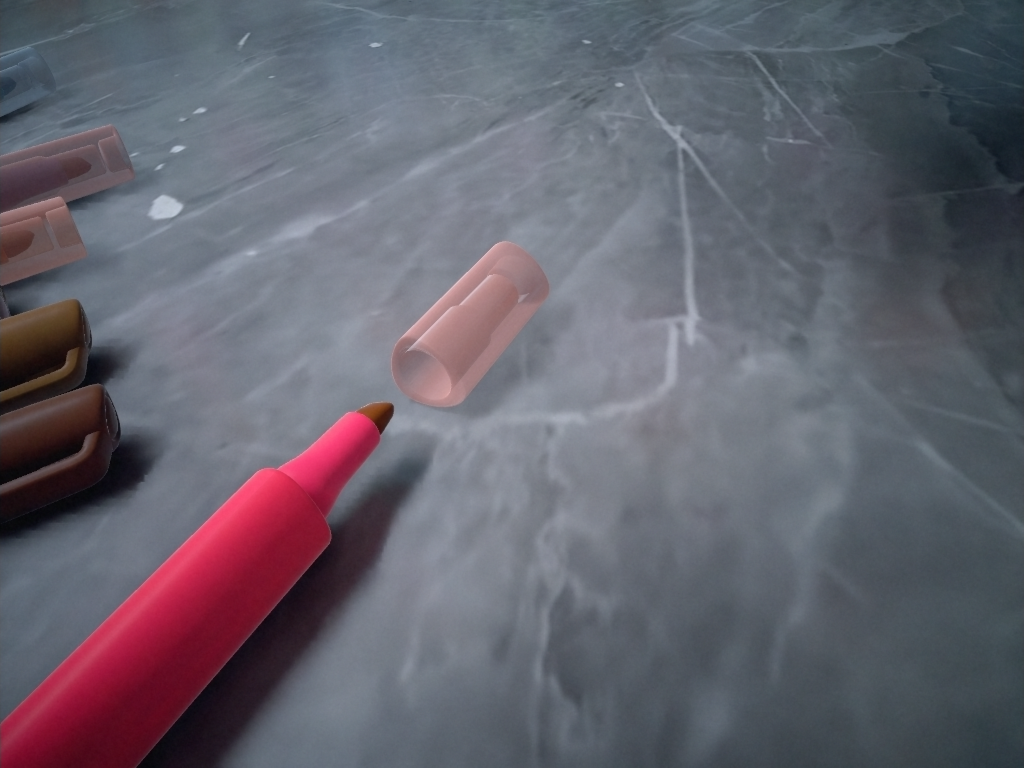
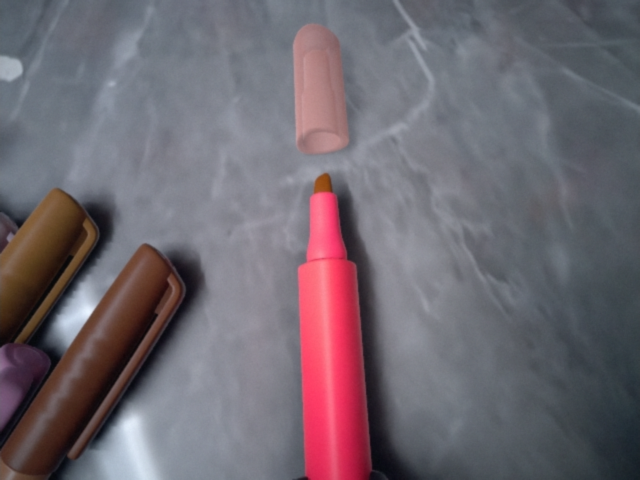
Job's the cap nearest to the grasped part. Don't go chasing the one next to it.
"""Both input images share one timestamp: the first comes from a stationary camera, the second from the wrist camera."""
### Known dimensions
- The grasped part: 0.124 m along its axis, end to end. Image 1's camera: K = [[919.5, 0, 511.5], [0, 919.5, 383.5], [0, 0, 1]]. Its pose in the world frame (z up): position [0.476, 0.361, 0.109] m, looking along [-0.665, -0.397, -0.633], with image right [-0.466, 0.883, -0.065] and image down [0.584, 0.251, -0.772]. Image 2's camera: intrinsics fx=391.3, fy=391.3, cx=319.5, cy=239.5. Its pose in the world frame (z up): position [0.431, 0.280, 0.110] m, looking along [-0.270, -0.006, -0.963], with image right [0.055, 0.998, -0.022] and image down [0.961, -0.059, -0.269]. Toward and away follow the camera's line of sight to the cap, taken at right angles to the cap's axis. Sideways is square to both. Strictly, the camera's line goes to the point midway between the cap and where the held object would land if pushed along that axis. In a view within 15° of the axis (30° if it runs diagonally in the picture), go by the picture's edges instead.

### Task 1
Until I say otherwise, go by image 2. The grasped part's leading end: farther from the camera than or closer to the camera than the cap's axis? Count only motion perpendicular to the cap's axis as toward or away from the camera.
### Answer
Closer
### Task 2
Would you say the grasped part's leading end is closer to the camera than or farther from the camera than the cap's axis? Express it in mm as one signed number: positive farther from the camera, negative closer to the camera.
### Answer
-2.1
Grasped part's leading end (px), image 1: (389, 403)
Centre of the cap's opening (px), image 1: (424, 375)
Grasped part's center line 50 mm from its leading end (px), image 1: (179, 627)
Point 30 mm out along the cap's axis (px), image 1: (323, 487)
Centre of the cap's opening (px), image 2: (321, 142)
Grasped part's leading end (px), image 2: (323, 172)
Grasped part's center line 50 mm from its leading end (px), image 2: (334, 358)
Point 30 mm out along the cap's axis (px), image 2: (327, 240)
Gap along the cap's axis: 10.8 mm
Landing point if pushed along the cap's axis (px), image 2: (321, 138)
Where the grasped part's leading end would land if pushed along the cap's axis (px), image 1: (423, 366)
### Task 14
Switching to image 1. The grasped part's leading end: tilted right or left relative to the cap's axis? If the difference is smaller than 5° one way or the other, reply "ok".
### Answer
ok
